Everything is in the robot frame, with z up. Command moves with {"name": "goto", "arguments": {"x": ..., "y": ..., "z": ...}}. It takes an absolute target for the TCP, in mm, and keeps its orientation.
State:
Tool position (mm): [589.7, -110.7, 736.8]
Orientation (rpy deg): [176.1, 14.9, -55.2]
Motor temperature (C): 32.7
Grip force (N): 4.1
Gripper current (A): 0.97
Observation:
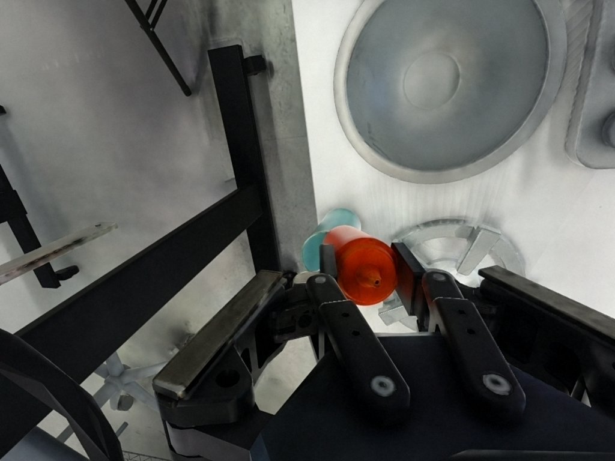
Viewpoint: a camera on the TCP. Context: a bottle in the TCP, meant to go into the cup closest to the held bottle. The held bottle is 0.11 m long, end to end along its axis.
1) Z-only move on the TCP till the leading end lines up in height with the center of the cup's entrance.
{"name": "goto", "arguments": {"x": 589.7, "y": -110.7, "z": 728.3}}

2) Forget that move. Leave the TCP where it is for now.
{"name": "goto", "arguments": {"x": 589.7, "y": -110.7, "z": 736.8}}
